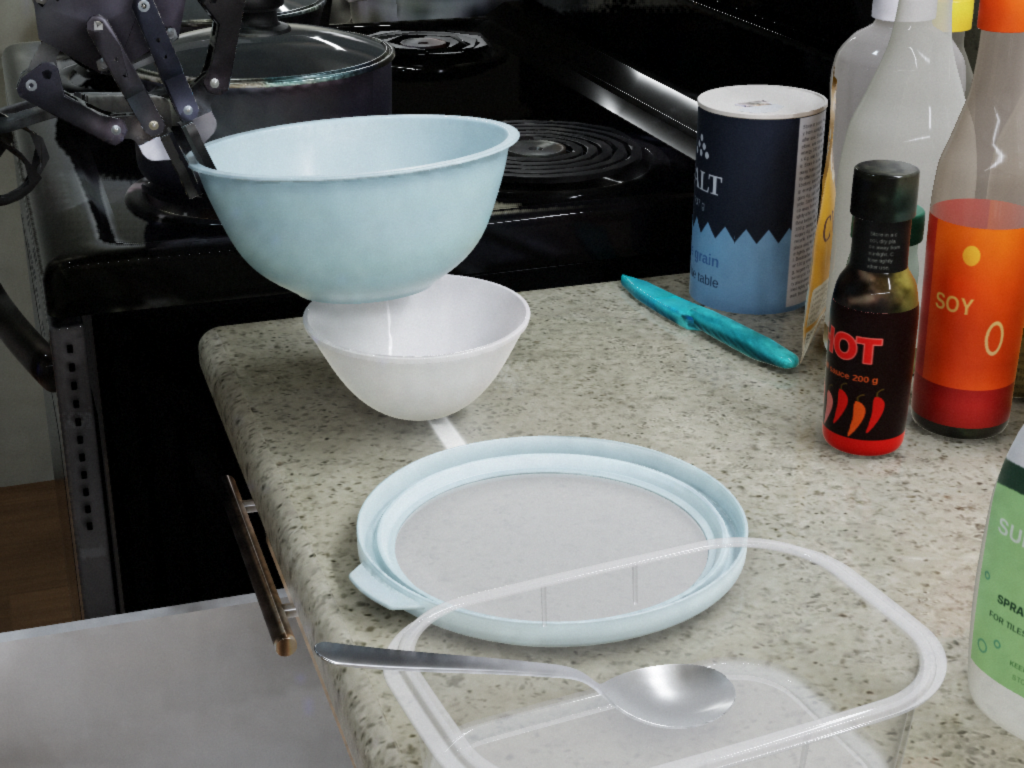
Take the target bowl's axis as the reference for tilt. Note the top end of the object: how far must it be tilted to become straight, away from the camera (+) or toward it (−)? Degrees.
-5°
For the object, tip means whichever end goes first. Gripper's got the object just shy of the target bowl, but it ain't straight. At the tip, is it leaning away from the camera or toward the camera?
Toward
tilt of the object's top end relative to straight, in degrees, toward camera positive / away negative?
-5°
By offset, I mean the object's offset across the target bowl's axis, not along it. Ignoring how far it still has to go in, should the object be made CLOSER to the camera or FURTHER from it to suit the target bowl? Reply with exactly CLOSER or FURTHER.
CLOSER
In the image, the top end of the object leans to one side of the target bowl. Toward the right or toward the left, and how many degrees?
Toward the left, 3°
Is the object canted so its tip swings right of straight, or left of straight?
Right
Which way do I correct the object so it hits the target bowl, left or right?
right
